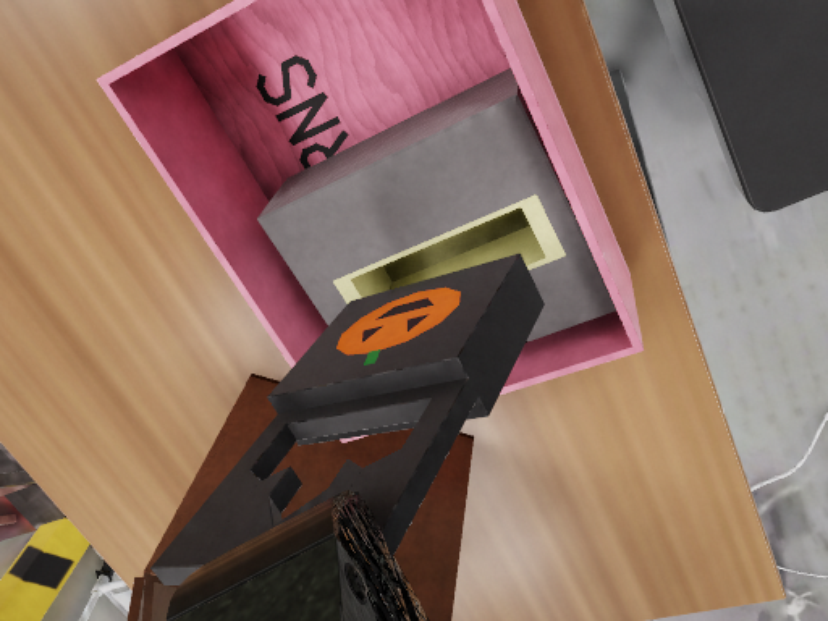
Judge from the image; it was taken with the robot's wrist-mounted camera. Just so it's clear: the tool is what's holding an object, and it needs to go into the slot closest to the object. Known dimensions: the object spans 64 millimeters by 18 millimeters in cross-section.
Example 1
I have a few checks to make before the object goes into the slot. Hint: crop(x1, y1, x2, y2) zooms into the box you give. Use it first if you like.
crop(200, 30, 690, 520)
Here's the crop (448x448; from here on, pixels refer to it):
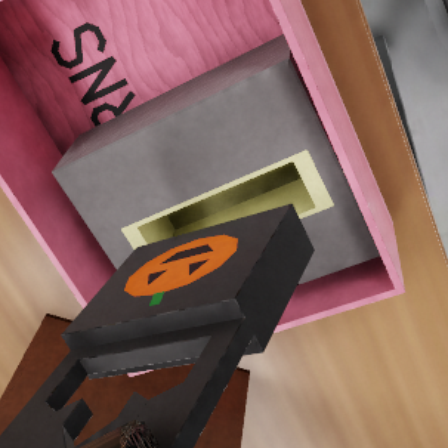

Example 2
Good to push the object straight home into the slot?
No. Tilt the object's rear end 14° right and 6° closer to the camera, pivoting on its leading end. Shift the object 1.3 mm left and 4.9 mm farther from the camera. Then guide it straight in.

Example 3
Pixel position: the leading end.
[220, 248]

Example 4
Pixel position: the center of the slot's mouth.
[223, 217]

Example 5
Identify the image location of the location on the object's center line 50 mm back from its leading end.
[157, 339]

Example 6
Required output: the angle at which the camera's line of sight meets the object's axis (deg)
39°

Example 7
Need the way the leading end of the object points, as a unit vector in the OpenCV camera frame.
[0.39, -0.53, 0.76]

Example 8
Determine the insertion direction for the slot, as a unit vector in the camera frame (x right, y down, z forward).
[0.14, -0.52, 0.84]

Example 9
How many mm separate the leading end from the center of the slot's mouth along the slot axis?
30.4 mm

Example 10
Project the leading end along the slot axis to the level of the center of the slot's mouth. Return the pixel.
[229, 207]

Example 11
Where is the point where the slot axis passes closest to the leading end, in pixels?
[214, 259]

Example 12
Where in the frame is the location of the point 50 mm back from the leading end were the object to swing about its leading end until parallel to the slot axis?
[200, 339]
